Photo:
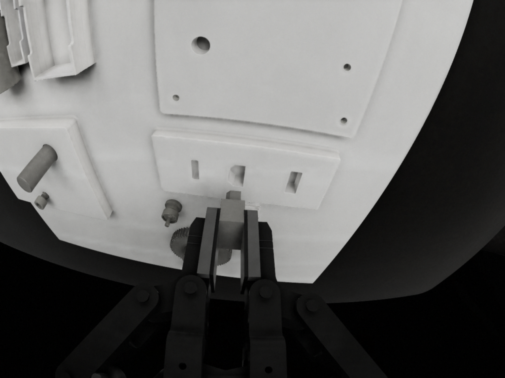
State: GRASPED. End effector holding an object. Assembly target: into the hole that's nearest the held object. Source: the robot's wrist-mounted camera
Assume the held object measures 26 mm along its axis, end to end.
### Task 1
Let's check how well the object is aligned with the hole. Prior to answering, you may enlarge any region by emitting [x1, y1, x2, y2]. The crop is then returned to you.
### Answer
[180, 140, 310, 270]
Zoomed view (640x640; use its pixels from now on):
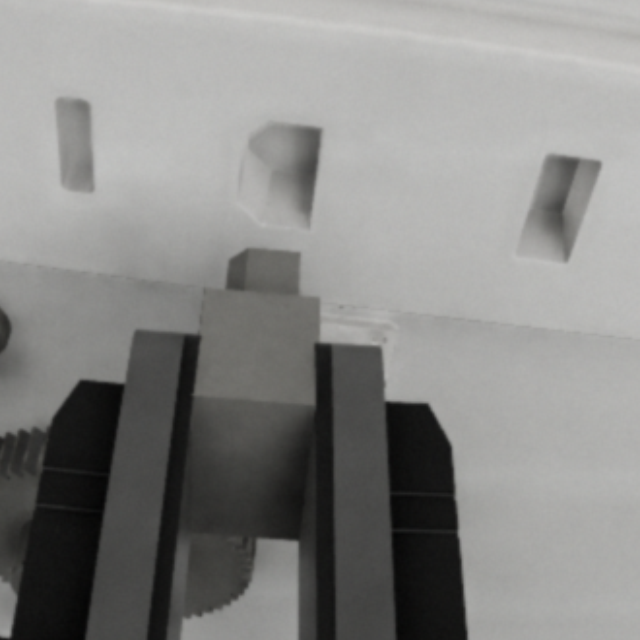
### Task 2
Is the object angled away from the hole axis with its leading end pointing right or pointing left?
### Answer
Left
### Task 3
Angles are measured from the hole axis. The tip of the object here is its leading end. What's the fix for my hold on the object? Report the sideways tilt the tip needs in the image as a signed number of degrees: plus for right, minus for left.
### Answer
3.0°
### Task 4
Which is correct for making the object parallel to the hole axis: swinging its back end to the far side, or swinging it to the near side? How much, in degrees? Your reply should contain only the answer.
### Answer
Far side, 8.8°
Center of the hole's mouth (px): (277, 177)
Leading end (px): (260, 304)
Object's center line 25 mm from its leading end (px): (249, 467)
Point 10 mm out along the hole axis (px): (269, 232)
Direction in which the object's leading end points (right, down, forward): [-0.02, -0.61, 0.79]
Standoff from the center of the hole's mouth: 23.5 mm
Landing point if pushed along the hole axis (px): (281, 168)
